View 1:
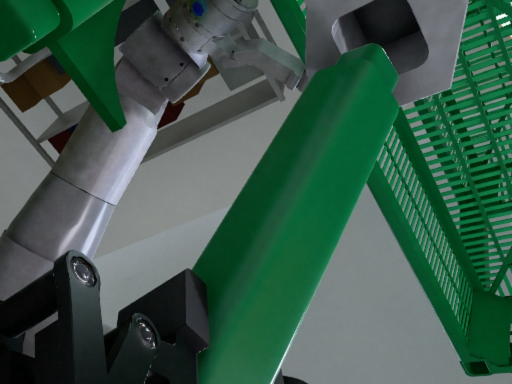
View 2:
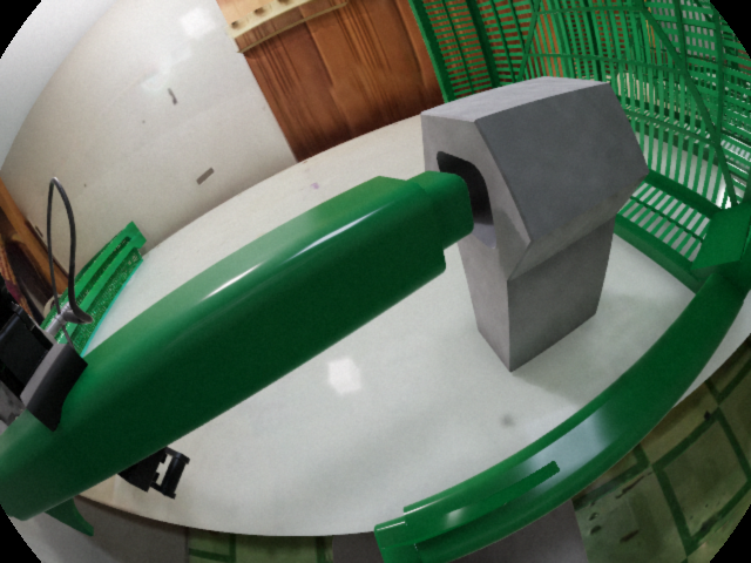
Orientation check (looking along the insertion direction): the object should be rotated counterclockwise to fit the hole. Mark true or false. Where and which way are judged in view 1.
False

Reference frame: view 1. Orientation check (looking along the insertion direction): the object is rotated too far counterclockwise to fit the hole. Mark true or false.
True

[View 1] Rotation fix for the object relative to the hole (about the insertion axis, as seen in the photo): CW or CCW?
CW

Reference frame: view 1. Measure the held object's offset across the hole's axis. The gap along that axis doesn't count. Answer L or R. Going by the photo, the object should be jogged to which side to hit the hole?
R

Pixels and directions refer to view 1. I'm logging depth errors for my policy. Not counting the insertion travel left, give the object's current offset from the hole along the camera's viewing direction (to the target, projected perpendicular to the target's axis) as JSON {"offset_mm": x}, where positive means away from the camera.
{"offset_mm": 6.0}

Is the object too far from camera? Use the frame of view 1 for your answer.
Yes

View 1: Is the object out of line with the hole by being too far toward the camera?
No

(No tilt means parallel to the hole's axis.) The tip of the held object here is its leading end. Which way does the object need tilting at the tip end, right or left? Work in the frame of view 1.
Left

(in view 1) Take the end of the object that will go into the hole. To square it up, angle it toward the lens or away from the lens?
Away from the lens
